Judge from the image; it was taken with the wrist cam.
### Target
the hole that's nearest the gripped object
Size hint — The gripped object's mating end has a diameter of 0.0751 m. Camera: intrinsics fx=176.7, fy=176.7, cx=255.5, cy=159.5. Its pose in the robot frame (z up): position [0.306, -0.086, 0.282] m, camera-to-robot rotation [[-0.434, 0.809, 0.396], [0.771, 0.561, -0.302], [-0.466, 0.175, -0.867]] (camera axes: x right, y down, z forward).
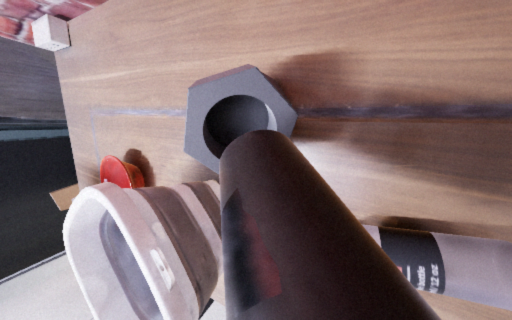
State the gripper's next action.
Swing the gripped object's rear end 3° left and 10° toward the camera, pivoting on its leading end. Move the gripped object 8.1 mm left and 17.6 mm toward the camera. Then slide it straight in.
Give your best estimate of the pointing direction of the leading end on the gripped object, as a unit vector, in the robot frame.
[-0.11, -0.76, -0.64]
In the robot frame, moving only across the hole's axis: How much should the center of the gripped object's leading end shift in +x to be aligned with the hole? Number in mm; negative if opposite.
-8.5
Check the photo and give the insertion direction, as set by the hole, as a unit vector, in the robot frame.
[0.00, -0.66, -0.75]
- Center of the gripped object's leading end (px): (257, 162)
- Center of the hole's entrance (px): (241, 133)
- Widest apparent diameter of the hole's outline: 74 px
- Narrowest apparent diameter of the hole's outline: 69 px
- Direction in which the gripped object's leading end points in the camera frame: [-0.24, -0.63, 0.74]
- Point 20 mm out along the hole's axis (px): (242, 141)
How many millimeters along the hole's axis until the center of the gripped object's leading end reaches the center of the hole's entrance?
Unclear from this far: about 19 to 39 mm. A closer look would help.
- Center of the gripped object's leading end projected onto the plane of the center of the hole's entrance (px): (252, 145)
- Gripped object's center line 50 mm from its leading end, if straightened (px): (270, 199)
